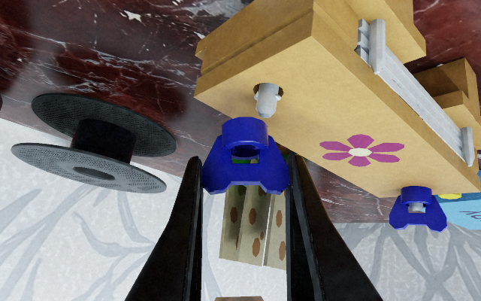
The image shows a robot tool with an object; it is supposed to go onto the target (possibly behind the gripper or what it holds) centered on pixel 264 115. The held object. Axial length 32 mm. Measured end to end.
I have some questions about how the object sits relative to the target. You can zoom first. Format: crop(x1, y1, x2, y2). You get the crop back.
crop(180, 100, 280, 200)
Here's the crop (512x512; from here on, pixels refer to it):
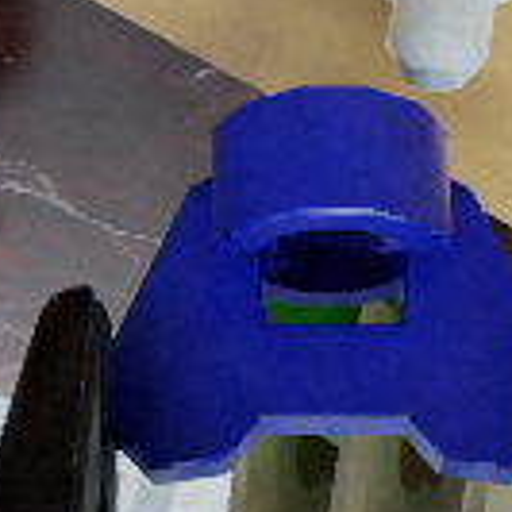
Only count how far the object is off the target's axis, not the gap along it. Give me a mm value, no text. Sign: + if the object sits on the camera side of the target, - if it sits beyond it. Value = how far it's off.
-4
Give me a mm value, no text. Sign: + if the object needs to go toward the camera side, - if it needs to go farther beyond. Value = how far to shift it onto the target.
4
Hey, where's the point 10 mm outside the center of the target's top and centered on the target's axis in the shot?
[417, 181]
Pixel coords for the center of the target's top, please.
[432, 80]
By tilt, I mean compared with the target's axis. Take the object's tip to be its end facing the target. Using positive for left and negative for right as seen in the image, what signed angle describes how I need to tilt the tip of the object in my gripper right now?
-10°
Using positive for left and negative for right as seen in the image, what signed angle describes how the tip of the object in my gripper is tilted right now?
10°
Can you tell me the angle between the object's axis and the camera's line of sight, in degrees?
62 degrees
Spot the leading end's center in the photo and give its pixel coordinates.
[328, 139]
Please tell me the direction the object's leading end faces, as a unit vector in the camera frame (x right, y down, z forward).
[-0.01, -0.92, 0.40]
